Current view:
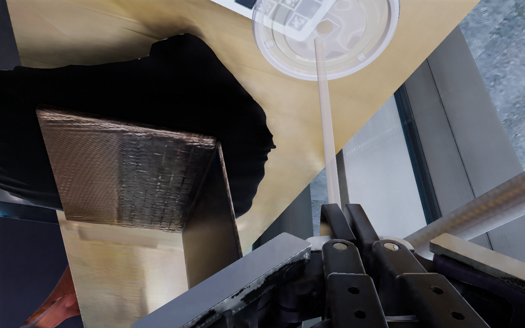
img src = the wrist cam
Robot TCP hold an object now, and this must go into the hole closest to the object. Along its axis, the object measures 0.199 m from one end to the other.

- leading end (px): (318, 39)
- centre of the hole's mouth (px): (322, 29)
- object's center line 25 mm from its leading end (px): (321, 65)
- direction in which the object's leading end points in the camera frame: [0.02, -0.84, 0.55]
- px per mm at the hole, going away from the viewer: 1.2
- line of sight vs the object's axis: 39 degrees
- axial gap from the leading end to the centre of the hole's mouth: 15 mm
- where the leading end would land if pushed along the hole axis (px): (316, 25)
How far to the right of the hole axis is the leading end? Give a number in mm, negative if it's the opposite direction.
-4
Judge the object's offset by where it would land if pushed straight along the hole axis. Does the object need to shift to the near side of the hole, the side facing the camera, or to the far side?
far
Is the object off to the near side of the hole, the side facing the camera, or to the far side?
near
